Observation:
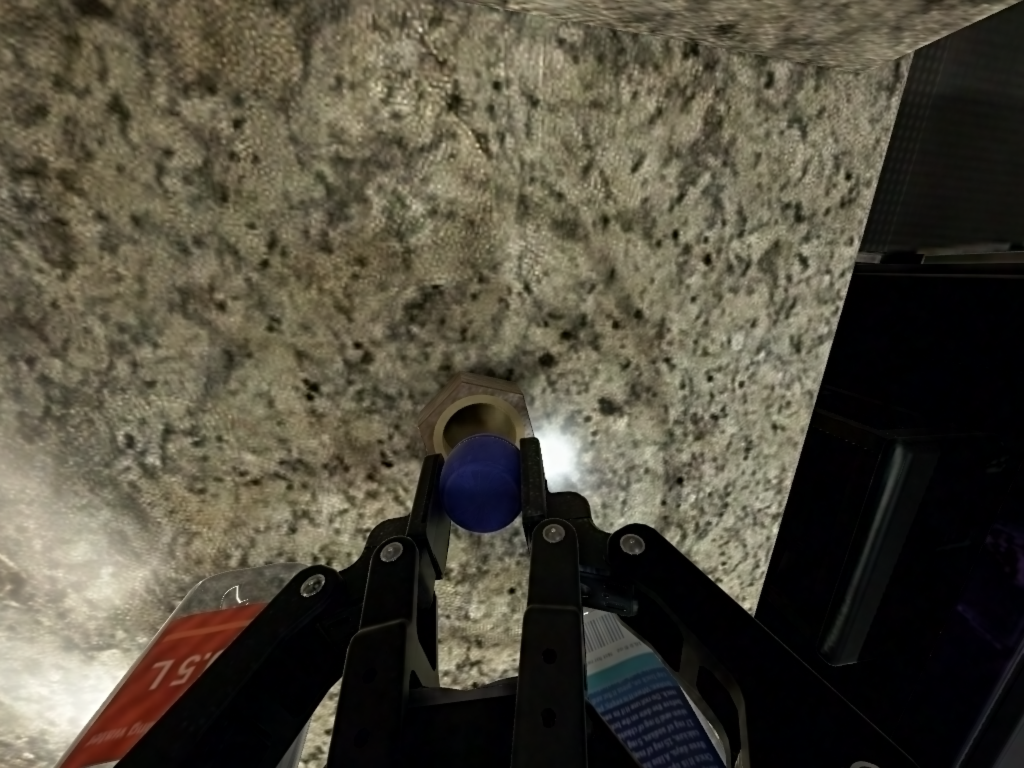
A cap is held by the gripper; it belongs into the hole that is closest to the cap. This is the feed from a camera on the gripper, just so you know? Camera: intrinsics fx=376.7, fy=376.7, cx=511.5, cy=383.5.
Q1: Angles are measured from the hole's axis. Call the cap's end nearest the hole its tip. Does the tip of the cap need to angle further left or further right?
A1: Further left

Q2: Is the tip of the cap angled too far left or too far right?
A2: Too far right

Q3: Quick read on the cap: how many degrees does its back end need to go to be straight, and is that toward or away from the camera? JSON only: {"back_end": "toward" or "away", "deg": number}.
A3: {"back_end": "away", "deg": 4}

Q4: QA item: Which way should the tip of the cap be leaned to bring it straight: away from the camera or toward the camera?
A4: The tip should be leaned 4° toward the camera.

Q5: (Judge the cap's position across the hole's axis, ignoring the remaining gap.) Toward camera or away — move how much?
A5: 1.7 mm toward the camera.

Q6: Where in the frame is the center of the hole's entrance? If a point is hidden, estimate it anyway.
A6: (480,438)

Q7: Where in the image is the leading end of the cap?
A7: (486,468)

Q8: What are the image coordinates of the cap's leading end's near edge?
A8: (479,432)

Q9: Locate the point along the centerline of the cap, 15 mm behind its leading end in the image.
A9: (484,489)

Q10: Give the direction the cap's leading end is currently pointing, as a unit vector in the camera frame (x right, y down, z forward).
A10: [0.00, -0.26, 0.97]

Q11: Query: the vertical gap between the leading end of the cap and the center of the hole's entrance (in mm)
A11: 24.0

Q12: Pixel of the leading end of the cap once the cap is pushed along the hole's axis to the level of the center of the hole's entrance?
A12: (480,441)

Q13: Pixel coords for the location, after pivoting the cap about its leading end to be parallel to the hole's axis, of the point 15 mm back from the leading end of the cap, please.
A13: (491,489)
